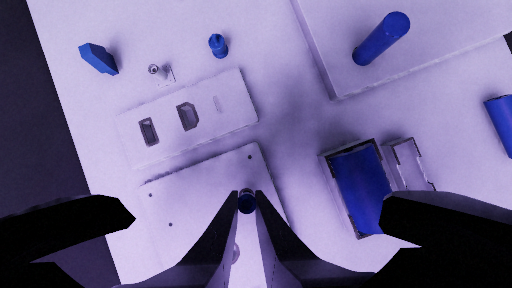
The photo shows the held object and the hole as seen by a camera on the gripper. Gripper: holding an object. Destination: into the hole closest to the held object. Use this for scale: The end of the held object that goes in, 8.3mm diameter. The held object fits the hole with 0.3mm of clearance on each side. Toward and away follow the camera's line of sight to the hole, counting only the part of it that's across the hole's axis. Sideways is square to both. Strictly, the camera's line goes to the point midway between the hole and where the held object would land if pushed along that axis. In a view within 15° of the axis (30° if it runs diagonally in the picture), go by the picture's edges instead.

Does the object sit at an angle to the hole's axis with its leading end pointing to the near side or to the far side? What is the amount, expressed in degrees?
Far side, 7.5 deg
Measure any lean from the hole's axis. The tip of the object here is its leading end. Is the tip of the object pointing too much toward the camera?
No
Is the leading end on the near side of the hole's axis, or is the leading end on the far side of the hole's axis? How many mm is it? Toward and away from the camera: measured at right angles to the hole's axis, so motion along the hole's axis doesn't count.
Near side, 0.6 mm
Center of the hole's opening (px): (246, 195)
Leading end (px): (246, 196)
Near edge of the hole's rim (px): (248, 190)
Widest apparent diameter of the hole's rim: 11 px
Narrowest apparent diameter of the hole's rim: 11 px
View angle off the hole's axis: 15.8 deg
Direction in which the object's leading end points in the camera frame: [-0.05, 0.13, 0.99]
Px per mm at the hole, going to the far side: 1.2
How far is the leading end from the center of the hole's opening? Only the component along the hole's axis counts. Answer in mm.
Hard to tell at this size: about 2 to 18 mm. A closer look would help.
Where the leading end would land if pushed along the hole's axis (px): (247, 195)
